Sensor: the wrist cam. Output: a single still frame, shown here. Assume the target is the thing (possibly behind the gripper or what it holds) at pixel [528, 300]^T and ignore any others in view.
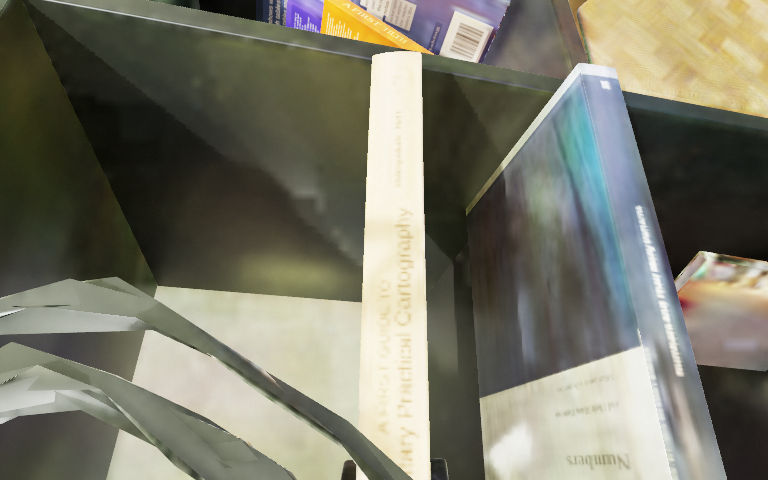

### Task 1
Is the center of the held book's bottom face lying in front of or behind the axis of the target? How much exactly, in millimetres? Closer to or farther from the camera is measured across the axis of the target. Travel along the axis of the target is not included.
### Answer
in front, 8 mm
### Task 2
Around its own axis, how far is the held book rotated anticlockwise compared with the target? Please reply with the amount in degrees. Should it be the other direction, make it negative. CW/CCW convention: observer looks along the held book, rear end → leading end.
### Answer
-1
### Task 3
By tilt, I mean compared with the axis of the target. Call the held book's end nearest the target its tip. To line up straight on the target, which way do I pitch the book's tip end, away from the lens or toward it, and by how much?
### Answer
Away from the lens, 16°
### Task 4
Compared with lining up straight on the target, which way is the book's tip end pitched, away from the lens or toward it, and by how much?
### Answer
Toward the lens, 16°
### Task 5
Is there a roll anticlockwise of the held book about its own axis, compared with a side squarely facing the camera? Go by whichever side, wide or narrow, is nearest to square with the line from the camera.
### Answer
yes
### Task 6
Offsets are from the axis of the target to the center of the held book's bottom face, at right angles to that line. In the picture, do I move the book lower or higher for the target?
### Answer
Move it higher in the picture.
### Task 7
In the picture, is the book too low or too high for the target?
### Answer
It's too low in the picture.
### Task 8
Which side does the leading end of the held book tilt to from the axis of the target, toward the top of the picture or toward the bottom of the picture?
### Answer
up
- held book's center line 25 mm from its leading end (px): (383, 311)
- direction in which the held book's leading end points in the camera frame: [1.00, -0.01, -0.08]
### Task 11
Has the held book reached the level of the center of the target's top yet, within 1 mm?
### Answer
no
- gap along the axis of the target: 71 mm
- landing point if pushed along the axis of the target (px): (534, 319)
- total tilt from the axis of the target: 17 deg
